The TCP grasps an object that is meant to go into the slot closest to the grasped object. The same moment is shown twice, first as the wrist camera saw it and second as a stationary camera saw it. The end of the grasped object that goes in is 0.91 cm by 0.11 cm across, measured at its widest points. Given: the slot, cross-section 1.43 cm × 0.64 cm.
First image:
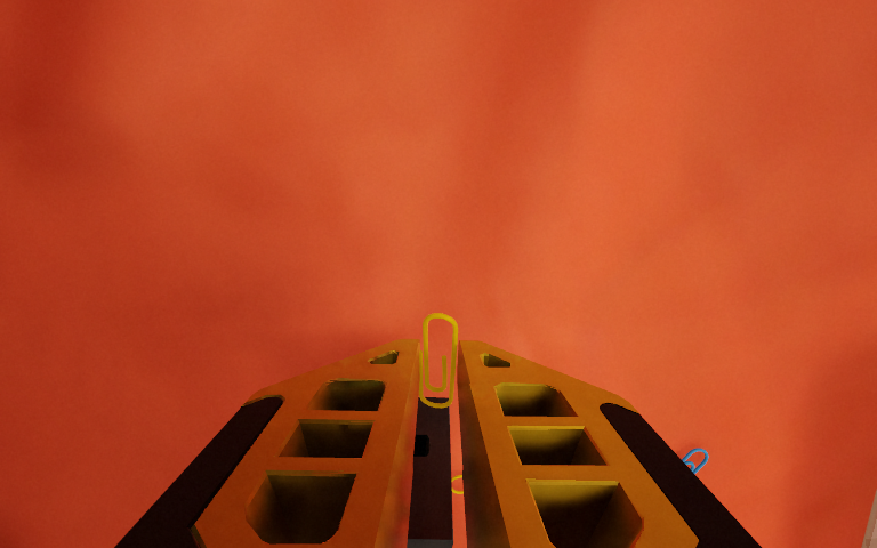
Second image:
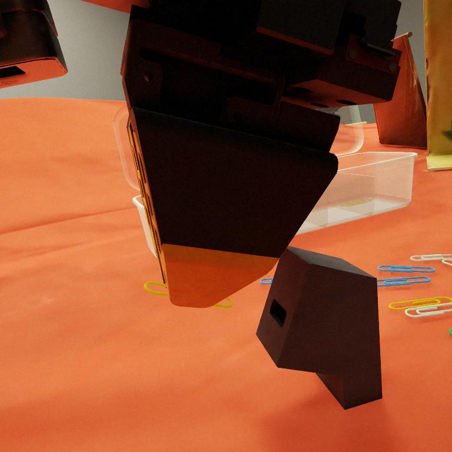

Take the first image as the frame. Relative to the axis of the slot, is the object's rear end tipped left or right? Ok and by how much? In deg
Left, 3°
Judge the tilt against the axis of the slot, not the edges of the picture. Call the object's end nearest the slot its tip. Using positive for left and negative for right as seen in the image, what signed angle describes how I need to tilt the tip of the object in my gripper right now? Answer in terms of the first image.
3°
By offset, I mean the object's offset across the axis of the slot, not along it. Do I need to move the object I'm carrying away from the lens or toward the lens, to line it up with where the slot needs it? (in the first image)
I need to move it toward the lens.
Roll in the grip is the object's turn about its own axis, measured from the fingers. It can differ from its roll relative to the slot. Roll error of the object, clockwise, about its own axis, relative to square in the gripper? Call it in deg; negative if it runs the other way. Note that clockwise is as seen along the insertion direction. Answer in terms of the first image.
10
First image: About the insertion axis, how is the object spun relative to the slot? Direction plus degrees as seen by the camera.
CW 10°
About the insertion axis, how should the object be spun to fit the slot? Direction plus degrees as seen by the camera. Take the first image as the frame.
CCW 10°
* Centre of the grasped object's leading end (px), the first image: [435, 406]
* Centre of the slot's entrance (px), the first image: [404, 444]
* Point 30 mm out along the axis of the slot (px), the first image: [406, 380]
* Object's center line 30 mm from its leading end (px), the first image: [436, 329]
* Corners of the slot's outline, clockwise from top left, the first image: [380, 433], [430, 434], [429, 456], [377, 455]
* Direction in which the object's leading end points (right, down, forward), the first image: [-0.01, 0.76, 0.65]
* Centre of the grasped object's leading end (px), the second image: [232, 302]
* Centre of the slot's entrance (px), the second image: [277, 312]
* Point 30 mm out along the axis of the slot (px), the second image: [202, 298]
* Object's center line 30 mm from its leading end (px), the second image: [157, 289]
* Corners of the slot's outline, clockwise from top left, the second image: [273, 297], [287, 312], [282, 328], [268, 312]
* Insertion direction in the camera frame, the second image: [0.93, 0.23, 0.28]
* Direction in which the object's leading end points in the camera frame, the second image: [0.91, 0.22, 0.34]
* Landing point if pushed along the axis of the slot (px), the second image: [269, 309]
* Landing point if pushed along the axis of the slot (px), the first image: [432, 437]
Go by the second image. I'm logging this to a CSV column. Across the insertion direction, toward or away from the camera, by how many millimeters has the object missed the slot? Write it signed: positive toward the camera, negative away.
-8
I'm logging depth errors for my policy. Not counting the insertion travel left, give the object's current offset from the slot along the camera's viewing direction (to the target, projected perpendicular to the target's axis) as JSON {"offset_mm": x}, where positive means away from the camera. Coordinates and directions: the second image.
{"offset_mm": 8}
